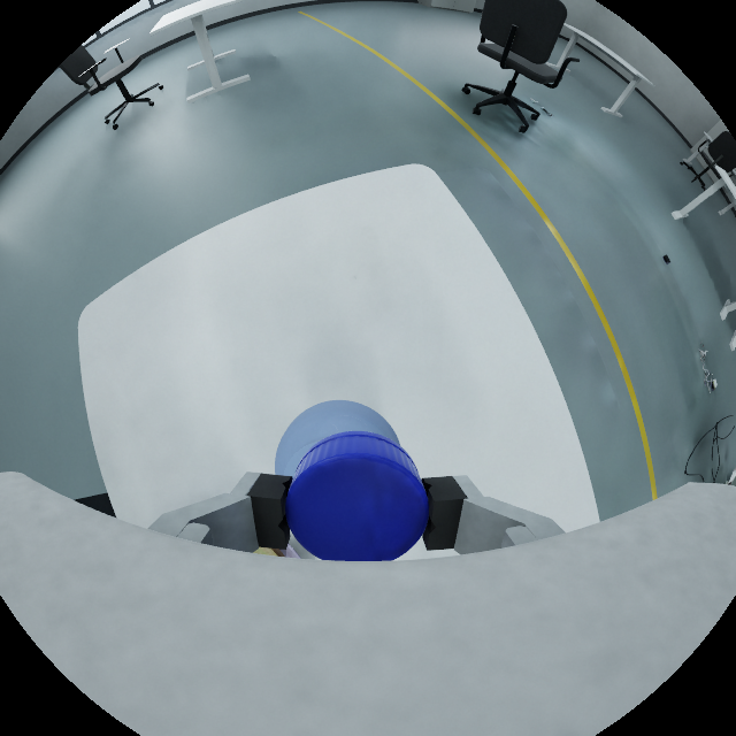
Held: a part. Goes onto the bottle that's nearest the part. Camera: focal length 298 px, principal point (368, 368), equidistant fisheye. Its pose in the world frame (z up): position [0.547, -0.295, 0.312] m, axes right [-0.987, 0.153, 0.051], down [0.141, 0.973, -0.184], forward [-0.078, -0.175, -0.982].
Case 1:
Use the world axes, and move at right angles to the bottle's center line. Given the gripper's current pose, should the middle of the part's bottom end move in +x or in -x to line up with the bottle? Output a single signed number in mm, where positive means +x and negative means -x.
8.9

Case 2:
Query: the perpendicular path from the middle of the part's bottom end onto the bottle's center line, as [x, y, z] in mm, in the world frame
[8.9, 0.3, 0.0]

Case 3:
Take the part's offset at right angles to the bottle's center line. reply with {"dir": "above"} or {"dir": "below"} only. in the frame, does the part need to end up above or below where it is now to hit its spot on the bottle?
{"dir": "below"}

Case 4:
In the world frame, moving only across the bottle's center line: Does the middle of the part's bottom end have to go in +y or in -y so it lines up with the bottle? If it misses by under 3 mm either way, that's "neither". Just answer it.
neither

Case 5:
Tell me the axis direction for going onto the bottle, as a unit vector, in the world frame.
[0.00, 0.00, -1.00]

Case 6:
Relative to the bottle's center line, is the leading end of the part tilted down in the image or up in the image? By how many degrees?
up, 16 degrees

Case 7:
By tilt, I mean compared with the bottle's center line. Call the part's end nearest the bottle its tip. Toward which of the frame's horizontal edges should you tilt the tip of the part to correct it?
Toward the bottom edge
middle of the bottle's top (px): (331, 488)
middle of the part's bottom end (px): (356, 488)
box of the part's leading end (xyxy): [295, 430, 419, 536]
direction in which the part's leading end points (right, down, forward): [-0.03, -0.10, 0.99]
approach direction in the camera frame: [-0.05, 0.18, 0.98]
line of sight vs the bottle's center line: 13 degrees

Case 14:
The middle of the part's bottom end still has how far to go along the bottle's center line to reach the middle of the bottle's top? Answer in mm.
Unclear from nearly end-on: about 0 to 11 mm. A side view would help.
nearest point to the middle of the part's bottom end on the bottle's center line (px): (329, 493)
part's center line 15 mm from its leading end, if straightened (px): (357, 500)
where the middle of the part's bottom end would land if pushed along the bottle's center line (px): (356, 484)
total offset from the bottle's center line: 8.9 mm
